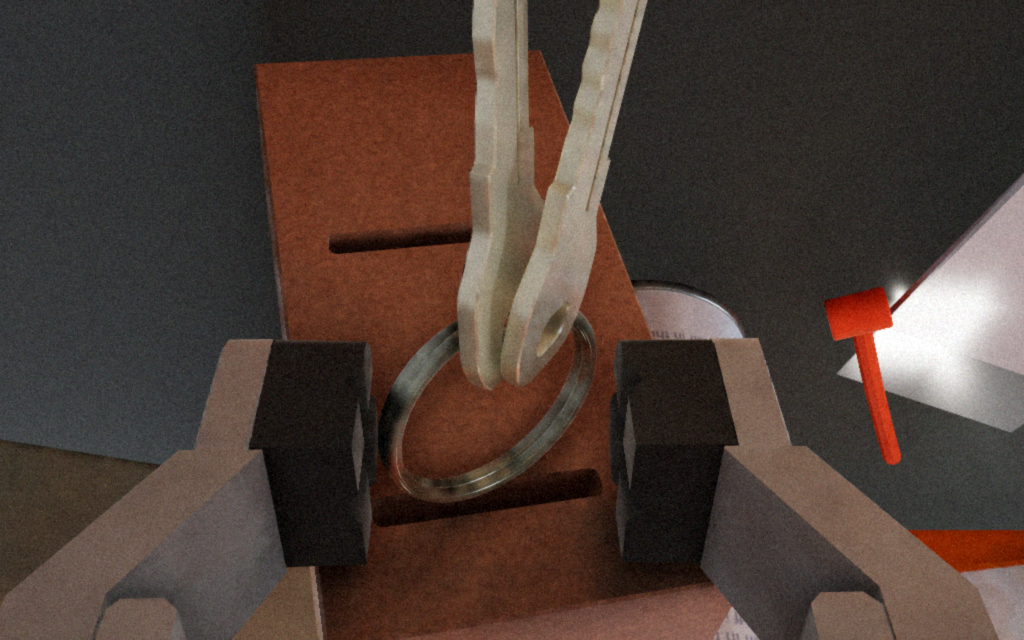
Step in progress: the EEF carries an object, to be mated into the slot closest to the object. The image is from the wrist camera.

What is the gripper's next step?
Tilt the object's tail end 4° right and 9° closer to the camera, pivoting on its leading end. Turn it 21° clockwise, as seen from its tail end. Move the object 0.5 mm right. Then slide it straight in.

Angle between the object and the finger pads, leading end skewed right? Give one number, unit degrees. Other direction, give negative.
-3

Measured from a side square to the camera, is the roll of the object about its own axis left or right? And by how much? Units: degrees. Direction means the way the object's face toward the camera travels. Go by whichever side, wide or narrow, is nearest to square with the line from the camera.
Right, 36°

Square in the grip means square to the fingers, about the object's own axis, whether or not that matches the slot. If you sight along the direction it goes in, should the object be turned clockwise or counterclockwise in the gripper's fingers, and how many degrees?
Clockwise, 33 degrees

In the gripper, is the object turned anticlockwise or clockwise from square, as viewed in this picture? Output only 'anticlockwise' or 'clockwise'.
anticlockwise
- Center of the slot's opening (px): (489, 496)
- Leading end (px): (486, 483)
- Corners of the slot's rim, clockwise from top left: (369, 498), (596, 466), (605, 494), (374, 528)
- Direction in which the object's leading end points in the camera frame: [-0.05, 0.77, 0.64]
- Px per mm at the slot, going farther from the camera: 7.4
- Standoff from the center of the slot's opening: 2.7 mm
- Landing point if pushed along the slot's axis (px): (484, 495)
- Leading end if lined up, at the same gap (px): (491, 484)
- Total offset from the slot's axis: 0.5 mm
